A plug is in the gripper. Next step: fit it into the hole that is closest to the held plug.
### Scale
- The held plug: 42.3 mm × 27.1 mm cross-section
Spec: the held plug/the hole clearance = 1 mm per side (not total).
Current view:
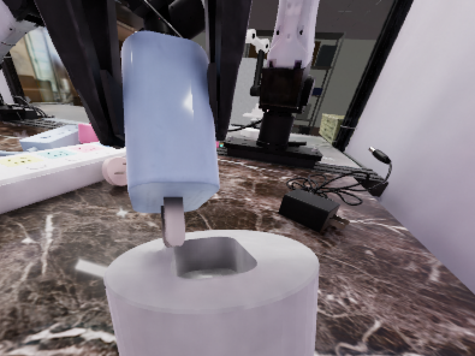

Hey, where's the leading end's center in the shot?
x=173, y=246
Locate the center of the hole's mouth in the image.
x=208, y=252
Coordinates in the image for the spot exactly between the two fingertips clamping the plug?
x=169, y=142
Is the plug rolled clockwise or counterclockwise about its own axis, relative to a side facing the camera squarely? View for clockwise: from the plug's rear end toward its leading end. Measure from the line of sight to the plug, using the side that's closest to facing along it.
counterclockwise
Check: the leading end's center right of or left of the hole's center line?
left
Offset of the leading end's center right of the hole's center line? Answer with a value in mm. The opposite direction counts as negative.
-12.8
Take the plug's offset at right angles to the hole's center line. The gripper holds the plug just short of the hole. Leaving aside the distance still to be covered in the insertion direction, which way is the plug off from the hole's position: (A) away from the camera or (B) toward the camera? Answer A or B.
B
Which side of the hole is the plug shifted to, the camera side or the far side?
The camera side, 7.7 mm.
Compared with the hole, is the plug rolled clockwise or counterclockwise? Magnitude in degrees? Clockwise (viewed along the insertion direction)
counterclockwise, 11°
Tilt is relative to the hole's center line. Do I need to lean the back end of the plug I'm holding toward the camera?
Yes.
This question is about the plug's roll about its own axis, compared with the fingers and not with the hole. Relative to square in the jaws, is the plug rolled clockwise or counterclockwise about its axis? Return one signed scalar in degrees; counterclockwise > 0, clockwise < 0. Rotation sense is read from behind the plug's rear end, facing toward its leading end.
+14
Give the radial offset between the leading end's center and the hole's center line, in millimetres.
14.9 mm
